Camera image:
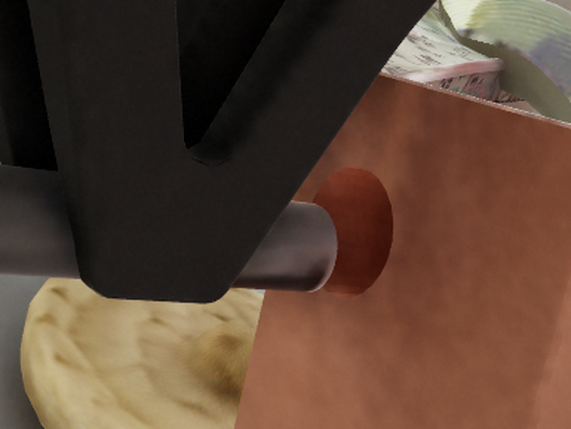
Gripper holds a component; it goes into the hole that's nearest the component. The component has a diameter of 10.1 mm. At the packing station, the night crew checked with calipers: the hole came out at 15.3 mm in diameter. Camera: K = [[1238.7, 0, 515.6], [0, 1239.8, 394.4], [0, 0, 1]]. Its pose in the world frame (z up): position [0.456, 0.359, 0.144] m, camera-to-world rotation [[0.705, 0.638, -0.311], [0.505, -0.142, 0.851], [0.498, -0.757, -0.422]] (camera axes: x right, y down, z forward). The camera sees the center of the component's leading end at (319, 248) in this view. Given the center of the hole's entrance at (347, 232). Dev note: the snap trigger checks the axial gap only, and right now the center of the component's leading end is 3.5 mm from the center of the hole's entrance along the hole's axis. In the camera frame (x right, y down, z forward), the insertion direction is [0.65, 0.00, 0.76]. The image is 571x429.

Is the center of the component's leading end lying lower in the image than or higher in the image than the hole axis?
lower
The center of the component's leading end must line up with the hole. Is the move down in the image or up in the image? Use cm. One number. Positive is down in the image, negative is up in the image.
-0.24
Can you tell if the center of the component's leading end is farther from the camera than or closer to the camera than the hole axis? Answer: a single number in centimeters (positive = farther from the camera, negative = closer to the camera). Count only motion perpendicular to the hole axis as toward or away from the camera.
0.06
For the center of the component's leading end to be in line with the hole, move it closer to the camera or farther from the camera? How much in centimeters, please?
closer, 0.06 cm
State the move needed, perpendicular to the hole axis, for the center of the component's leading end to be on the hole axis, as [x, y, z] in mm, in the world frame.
[-0.7, 0.2, 2.3]
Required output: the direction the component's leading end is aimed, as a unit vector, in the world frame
[0.23, 0.97, 0.03]
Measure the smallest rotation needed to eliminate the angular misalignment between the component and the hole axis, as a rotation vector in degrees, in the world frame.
[-2, 0, 0]
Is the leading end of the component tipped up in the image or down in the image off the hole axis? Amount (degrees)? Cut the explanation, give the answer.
up, 1 deg
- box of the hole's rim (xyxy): [305, 166, 393, 297]
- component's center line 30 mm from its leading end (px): (76, 227)
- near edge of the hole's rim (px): (392, 237)
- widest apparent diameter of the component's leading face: 88 px
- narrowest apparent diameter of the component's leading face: 55 px
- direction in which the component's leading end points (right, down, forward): [0.67, -0.02, 0.74]
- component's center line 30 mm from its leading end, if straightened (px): (81, 219)
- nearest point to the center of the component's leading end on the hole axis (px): (324, 228)
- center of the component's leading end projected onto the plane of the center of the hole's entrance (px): (342, 251)
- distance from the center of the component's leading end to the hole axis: 0.24 cm
